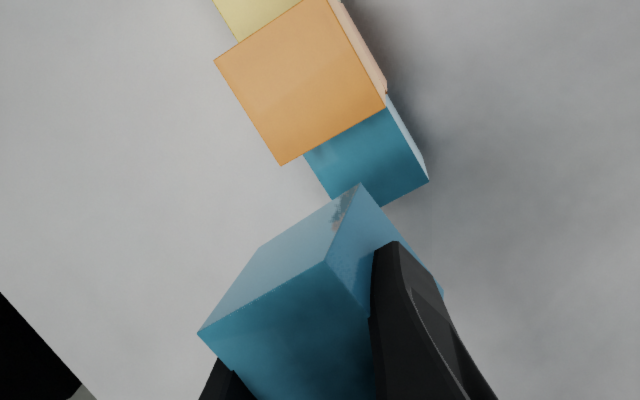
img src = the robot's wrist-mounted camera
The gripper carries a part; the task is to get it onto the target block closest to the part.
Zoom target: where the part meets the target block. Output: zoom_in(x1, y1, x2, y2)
zoom_in(220, 10, 600, 390)
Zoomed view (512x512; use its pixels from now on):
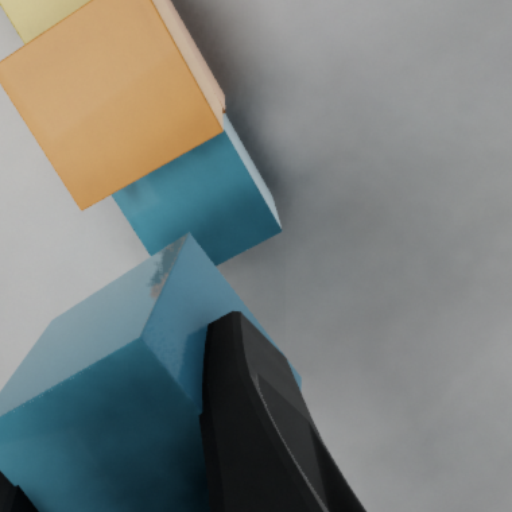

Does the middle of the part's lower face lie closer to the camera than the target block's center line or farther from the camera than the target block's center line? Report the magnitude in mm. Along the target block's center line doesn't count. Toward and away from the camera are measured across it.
12.5 mm farther

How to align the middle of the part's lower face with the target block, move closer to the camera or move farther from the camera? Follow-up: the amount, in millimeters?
12.5 mm closer

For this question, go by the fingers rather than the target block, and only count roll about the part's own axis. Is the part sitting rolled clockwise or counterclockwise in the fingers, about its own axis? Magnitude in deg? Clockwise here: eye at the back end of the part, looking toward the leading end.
6° counterclockwise

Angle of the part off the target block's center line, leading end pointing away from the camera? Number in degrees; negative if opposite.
-5

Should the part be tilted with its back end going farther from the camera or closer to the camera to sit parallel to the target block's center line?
Closer

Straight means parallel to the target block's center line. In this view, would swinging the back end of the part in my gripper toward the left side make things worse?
Yes

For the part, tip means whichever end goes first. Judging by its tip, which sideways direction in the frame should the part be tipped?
Left

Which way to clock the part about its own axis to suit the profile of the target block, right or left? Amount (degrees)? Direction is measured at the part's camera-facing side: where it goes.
6° right

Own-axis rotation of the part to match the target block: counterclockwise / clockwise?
Clockwise

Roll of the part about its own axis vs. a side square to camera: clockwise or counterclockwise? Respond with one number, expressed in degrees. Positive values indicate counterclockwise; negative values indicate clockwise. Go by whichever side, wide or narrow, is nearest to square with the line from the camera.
-35

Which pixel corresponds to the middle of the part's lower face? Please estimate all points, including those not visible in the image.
(172, 347)

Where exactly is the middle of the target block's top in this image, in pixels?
(193, 208)

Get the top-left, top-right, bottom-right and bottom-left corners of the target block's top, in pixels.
(104, 186), (218, 118), (283, 232), (171, 290)

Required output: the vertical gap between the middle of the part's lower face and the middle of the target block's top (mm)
65.4

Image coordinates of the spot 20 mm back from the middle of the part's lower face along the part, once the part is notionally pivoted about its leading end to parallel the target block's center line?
(164, 399)

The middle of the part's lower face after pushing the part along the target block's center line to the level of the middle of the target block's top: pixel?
(186, 246)

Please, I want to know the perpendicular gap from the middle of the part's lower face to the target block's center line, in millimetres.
12.5
